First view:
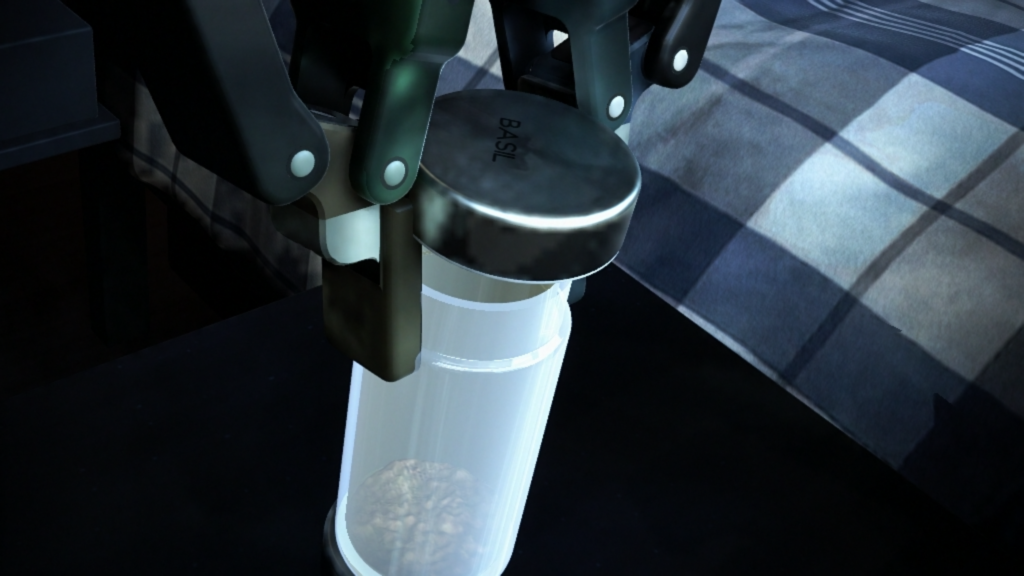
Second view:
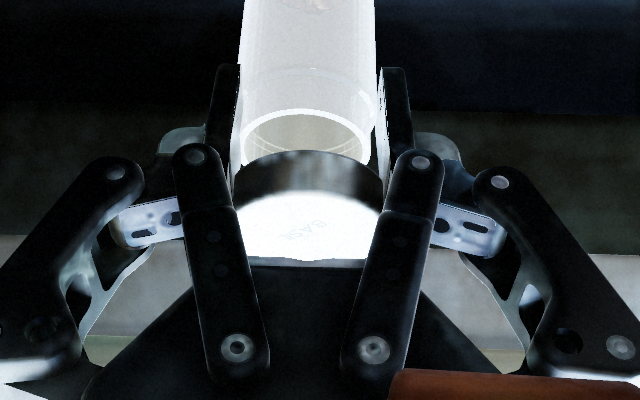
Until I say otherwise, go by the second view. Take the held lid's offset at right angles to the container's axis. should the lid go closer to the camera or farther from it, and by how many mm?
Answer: closer to the camera, 4.6 mm
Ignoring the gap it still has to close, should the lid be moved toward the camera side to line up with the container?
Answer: Yes
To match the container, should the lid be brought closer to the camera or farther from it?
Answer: Closer
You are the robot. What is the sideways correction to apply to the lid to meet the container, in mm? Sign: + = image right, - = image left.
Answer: -1.8 mm
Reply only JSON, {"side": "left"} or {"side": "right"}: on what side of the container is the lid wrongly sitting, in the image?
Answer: {"side": "right"}
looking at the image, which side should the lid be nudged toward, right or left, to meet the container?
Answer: left
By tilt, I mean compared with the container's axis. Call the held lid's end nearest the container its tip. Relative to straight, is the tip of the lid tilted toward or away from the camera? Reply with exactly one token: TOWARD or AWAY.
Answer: TOWARD
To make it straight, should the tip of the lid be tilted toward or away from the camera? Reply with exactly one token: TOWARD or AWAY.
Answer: AWAY
